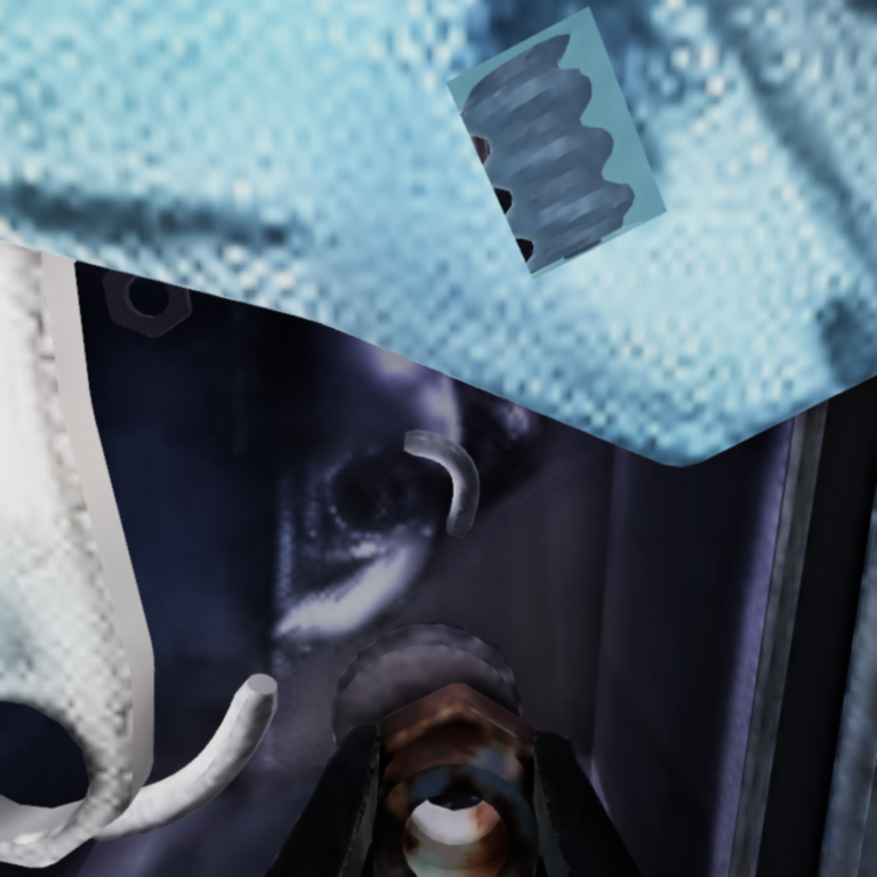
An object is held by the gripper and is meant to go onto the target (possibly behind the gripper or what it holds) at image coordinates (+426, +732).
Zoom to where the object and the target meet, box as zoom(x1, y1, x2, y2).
zoom(200, 457, 620, 877)
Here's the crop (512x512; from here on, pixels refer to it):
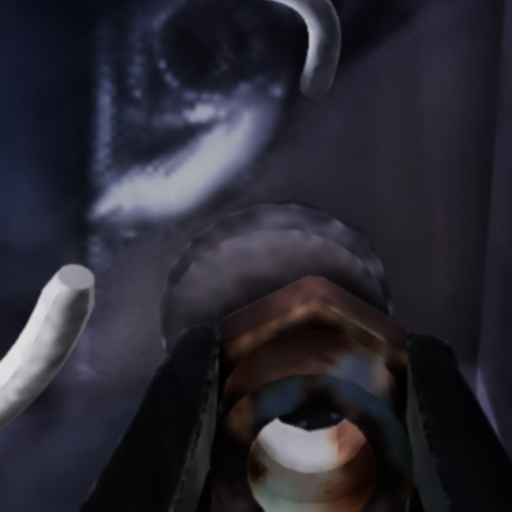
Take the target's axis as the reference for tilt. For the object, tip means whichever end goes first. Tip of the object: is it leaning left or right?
Right.
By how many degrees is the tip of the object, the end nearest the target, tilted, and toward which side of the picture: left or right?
3° to the right
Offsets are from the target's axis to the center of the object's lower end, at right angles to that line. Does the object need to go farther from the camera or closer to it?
Closer to the camera, by 3.8 mm.
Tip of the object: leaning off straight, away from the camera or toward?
Away
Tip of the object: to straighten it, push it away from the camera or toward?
Toward
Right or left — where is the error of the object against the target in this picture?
Right
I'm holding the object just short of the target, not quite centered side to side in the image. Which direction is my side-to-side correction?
Leftward.
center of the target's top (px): (276, 335)
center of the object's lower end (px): (311, 374)
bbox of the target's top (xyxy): [162, 233, 388, 430]
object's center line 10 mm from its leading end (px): (311, 430)
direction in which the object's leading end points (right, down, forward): [0.03, -0.09, 1.00]
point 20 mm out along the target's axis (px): (278, 467)
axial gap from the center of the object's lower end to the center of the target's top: 2.9 mm
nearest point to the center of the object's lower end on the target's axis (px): (276, 350)
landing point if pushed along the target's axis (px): (309, 358)
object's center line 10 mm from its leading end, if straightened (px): (315, 439)
